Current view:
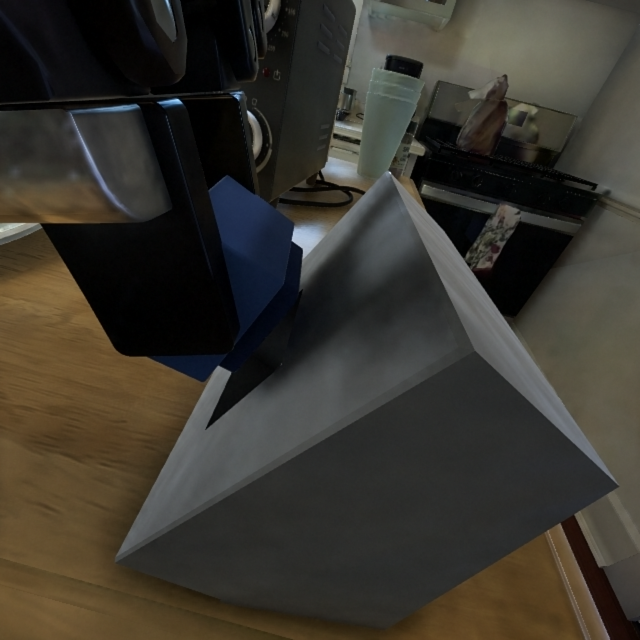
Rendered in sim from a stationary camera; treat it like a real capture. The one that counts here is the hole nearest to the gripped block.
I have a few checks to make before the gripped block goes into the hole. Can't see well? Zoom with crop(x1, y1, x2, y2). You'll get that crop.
crop(130, 80, 510, 460)
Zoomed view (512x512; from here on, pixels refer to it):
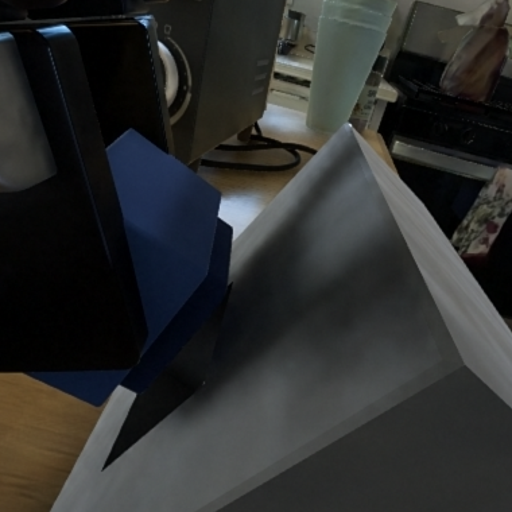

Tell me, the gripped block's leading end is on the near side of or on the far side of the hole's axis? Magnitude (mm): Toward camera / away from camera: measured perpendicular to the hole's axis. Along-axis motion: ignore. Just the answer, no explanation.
10 mm to the near side

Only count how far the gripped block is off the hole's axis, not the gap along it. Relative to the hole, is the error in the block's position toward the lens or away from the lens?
Toward the lens

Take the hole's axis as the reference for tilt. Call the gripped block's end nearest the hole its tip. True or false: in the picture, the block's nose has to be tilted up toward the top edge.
False

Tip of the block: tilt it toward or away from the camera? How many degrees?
Toward, 2°

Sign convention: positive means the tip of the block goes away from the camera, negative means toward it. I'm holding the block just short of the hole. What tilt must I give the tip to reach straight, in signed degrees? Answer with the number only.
-2

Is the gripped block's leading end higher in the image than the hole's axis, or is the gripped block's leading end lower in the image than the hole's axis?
Higher

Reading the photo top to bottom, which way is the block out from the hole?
Toward the top

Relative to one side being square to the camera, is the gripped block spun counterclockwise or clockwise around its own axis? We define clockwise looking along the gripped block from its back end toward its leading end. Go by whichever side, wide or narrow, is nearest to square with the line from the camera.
Clockwise

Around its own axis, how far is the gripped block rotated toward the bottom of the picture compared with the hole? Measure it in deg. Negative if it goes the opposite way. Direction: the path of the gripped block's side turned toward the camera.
-3

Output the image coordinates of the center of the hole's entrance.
(171,370)

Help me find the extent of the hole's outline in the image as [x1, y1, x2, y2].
[100, 280, 233, 473]

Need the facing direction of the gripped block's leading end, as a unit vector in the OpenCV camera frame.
[0.79, 0.50, 0.36]

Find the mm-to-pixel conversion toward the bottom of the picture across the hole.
5.0

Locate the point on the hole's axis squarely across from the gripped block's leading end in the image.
(144,352)

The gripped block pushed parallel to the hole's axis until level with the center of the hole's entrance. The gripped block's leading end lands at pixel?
(217,328)
